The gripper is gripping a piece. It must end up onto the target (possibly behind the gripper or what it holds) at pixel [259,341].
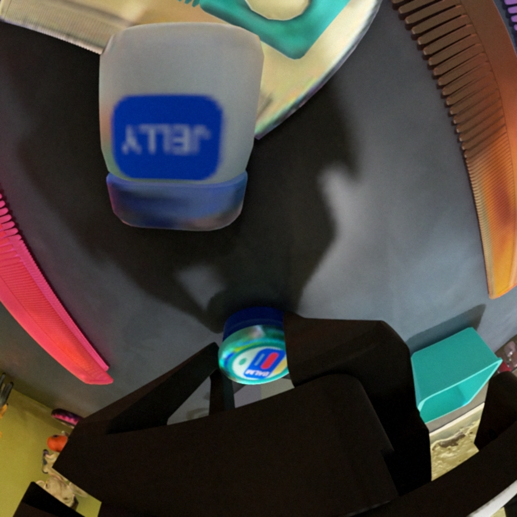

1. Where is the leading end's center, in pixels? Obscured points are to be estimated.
(258, 352)

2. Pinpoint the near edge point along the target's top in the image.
(258, 318)

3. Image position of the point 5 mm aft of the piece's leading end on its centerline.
(260, 361)

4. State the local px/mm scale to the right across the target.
2.1

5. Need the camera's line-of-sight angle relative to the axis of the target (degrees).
56°

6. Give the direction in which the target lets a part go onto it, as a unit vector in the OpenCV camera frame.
[-0.04, -0.61, 0.79]

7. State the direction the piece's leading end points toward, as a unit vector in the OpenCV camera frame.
[-0.15, -0.52, 0.84]

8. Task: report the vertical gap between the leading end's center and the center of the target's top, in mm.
7.1 mm

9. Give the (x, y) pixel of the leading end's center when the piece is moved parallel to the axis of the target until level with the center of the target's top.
(258, 339)

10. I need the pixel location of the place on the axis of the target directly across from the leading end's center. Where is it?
(260, 354)

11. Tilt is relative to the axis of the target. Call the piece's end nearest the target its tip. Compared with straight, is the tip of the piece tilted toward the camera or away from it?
The tip is tilted 5° away from the camera.

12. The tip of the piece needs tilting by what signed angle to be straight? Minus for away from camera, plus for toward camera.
+5°

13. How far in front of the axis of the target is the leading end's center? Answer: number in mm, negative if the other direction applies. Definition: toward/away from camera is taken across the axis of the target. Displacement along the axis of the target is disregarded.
1.6

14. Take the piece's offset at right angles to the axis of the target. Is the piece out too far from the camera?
No

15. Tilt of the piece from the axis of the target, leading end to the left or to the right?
Left

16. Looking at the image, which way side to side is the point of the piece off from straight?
Left
